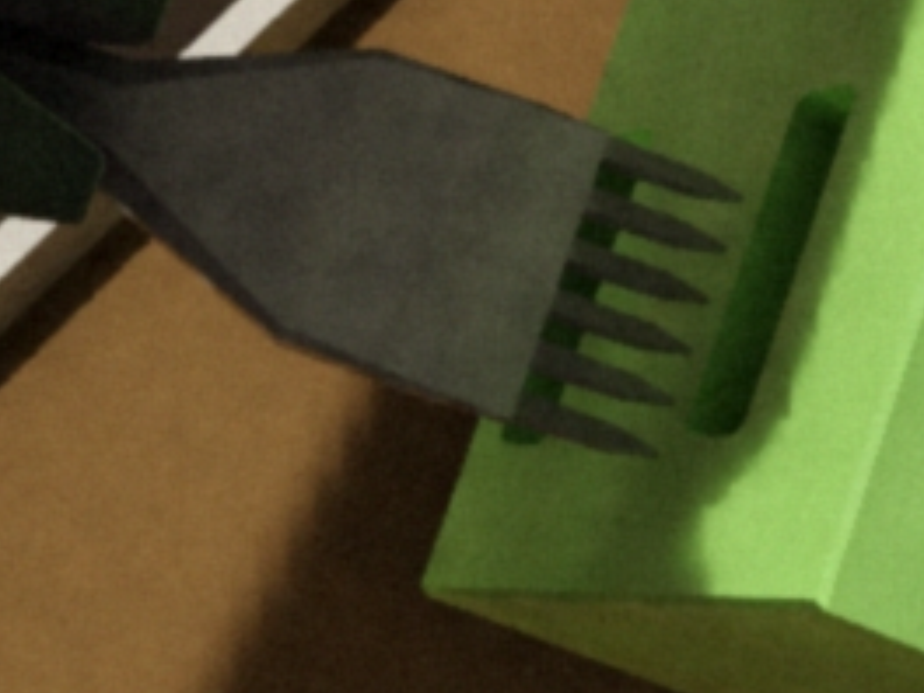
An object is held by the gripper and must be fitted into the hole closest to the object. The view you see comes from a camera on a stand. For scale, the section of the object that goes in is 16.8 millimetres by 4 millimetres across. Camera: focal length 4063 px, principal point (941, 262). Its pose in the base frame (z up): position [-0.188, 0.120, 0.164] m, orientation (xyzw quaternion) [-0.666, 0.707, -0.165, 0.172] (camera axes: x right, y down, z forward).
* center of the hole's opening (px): (770, 260)
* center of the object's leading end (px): (700, 326)
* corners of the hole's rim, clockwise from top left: (798, 94), (860, 81), (740, 434), (681, 437)
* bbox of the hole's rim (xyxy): [681, 81, 860, 437]
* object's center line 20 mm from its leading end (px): (346, 203)
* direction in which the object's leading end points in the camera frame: [0.94, 0.33, 0.12]
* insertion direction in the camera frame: [0.83, 0.37, 0.41]
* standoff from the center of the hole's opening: 3 mm
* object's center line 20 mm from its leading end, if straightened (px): (370, 185)
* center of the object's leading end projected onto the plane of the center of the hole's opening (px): (745, 346)
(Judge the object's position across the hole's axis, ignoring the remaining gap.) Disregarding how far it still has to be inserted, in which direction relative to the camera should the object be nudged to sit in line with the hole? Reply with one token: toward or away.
away
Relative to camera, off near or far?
Near
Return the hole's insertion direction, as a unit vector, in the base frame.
[-0.18, -0.81, -0.56]
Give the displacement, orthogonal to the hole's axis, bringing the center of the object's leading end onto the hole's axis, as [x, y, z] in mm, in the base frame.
[4.8, -1.5, 0.7]
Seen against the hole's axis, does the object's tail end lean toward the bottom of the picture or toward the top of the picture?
down
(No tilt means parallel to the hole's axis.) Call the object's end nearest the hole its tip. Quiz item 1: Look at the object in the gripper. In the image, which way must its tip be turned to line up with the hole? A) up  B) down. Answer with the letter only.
B
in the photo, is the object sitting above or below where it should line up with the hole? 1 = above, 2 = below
2
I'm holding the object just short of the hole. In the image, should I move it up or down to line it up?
up
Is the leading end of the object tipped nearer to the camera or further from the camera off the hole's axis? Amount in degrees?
18° nearer
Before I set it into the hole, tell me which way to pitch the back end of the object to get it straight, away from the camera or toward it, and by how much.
Toward the camera by 18°
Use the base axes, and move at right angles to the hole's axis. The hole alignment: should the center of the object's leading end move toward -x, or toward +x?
+x
